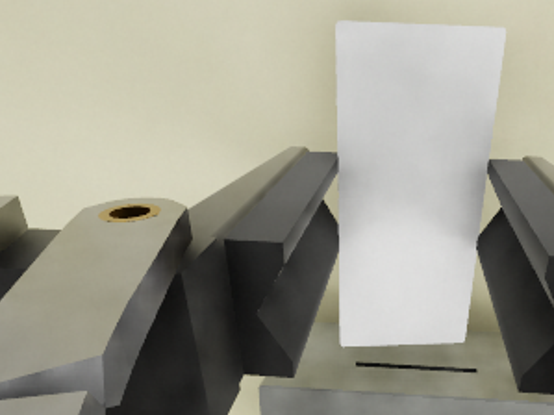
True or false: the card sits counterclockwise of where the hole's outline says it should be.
True.

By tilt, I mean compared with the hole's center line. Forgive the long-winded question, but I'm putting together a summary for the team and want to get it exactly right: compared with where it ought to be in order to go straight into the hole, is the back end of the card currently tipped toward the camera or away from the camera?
Toward

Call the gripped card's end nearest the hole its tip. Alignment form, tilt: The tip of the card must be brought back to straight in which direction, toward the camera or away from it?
The tip must be brought back 7° toward the camera.

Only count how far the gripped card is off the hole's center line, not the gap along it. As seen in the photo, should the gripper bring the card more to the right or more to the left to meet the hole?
It should bring it more to the right.

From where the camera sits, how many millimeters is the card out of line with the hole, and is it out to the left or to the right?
4 mm, to the left

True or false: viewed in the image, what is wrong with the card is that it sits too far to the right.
False

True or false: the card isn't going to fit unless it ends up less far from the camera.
False

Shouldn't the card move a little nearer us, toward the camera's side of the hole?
No

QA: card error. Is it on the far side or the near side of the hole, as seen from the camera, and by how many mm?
Near side, 6 mm
